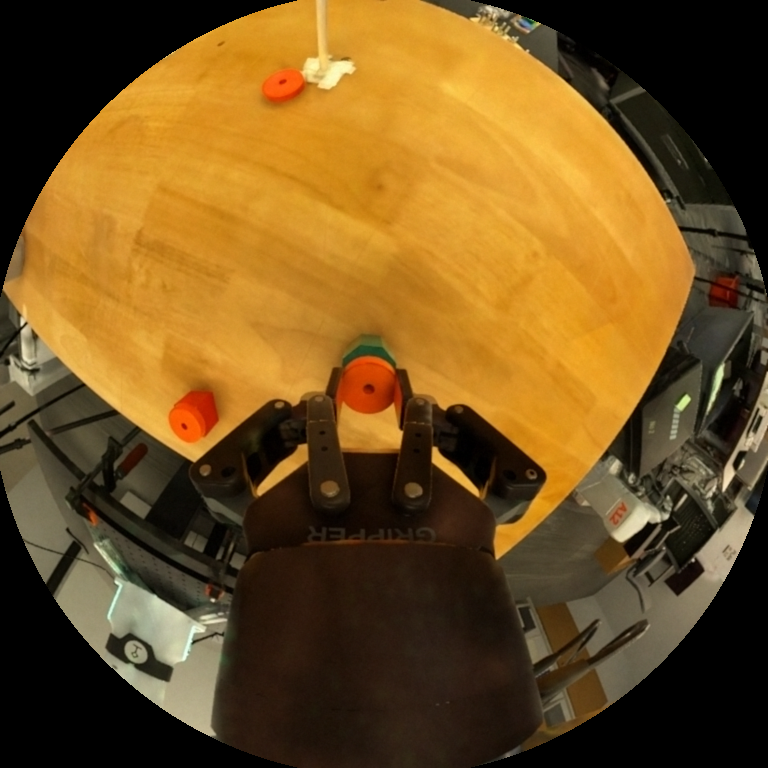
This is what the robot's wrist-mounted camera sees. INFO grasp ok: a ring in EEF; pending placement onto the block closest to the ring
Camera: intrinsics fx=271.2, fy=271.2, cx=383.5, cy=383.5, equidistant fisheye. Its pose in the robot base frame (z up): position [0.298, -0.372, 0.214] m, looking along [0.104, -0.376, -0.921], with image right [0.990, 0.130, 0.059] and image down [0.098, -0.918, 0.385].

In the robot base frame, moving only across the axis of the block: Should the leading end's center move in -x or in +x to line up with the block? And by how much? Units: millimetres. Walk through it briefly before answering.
Move right ≈ 0.1 mm, along [0.99, 0.13, 0.00]
Move away from the camera ≈ -2.5 mm, along [0.13, -0.99, 0.00]
x: 0.1 × 0.99 + -2.5 × 0.13 = -0.2 mm
=> -x, 0.2 mm

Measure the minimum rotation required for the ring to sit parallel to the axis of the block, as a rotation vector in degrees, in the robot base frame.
[-5, 0, 0]

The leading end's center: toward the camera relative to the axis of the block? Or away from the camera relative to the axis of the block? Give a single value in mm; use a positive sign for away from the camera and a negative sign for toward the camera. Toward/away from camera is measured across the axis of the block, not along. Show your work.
Leading end at (368, 382), block at (368, 372)
Gap along the axis ≈ 12.6 mm
Pushed straight on, it lands at (368, 375)
Its miss has a component of 3.4 px away from the camera
Scale that way ≈ 1.36 px/mm
Offset = 3.4 / 1.36 = 2.5 mm
=> 2.5

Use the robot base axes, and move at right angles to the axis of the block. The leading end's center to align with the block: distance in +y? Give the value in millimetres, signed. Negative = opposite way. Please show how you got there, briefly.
Move right ≈ 0.1 mm, along [0.99, 0.13, 0.00]
Move away from the camera ≈ -2.5 mm, along [0.13, -0.99, 0.00]
y: 0.1 × 0.13 + -2.5 × -0.99 = 2.5 mm
=> 2.5

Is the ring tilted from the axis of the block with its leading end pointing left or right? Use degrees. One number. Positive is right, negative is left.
1

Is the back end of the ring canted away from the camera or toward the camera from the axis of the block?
Away

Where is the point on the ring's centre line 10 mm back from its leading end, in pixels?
(368, 389)

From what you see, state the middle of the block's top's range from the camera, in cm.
18.7 cm

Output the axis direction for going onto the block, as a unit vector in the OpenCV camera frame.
[-0.06, -0.39, 0.92]

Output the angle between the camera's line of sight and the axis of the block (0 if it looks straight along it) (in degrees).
20 degrees

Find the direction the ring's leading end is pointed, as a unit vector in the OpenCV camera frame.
[-0.04, -0.47, 0.88]

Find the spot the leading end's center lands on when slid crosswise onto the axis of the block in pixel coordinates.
(368, 378)

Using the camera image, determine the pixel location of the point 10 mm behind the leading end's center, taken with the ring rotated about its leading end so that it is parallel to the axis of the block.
(369, 388)
